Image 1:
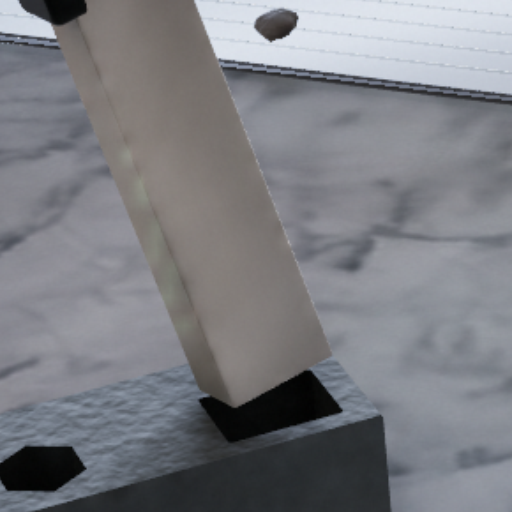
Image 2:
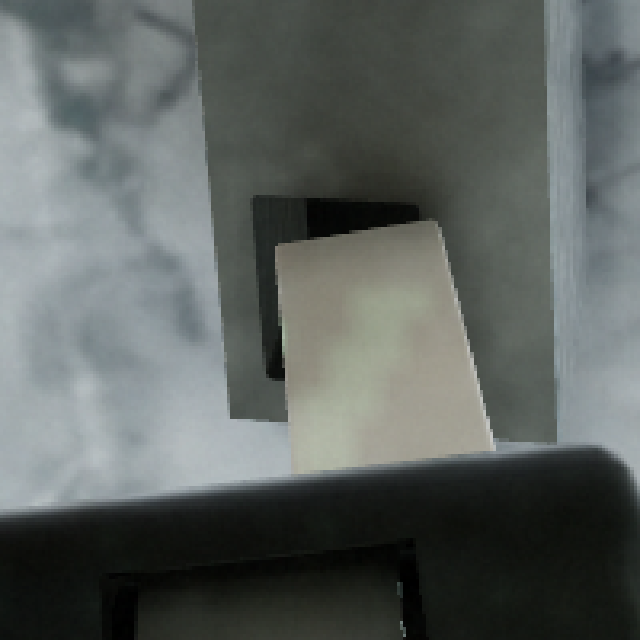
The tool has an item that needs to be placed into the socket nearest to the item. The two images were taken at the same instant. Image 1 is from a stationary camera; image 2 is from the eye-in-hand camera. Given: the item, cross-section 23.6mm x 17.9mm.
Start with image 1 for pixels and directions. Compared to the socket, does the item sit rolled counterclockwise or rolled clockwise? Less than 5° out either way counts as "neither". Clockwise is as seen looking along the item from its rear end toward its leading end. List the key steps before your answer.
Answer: Across its leading end, its midline runs from (216, 400) to (316, 347)
Matched to the socket, that would run from (214, 399) to (318, 349)
So it's rolled about 7° counterclockwise
So: Counterclockwise
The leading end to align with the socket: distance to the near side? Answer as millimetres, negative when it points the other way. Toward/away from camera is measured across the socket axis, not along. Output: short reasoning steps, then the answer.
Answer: Image 1: leading end at (266, 373), socket at (270, 405)
Image 2: leading end at (373, 329), socket at (340, 293)
Let g be the gap along the axis, d the offset away from image 1's camera, and s the offset to the right in image 1
s ≈ -0.1 mm
In image 1 it looks 6.4 mm out along the axis: 0.85 g + 0.52 d = 6.4
In image 2 it looks 4.6 mm across the axis (right is positive): 1.0 d + 0.01 s = 4.6
Solving: g = 4.7 mm, d = 4.6 mm
So: 4.6
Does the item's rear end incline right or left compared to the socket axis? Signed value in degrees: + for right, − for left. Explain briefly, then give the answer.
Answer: Leading end at (266, 373)
50 mm back along its center line: (177, 151)
If it were straight, that would be at (243, 152)
The difference has a component of 66.2 px left
At about 5.16 px/mm, that's 66.2 / 5.16 = 12.8 mm
Its rear end leans asin(12.8 / 50) = 15° that way, so its leading end points right
So: -15
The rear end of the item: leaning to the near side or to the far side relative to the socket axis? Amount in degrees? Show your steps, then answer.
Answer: If it were straight, the item would be seen about 59° from end-on
It's seen about 69° from end-on
Its rear end leans 69 - 59 = 10° to the far side, so its leading end points to the near side
So: 10° to the far side
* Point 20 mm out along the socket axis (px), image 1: (261, 319)
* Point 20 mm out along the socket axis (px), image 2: (307, 398)
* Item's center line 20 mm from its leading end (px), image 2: (385, 405)
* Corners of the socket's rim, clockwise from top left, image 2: (250, 194), (419, 203), (429, 390), (265, 378)
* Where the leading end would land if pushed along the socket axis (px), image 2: (380, 306)
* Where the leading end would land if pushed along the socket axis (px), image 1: (268, 393)
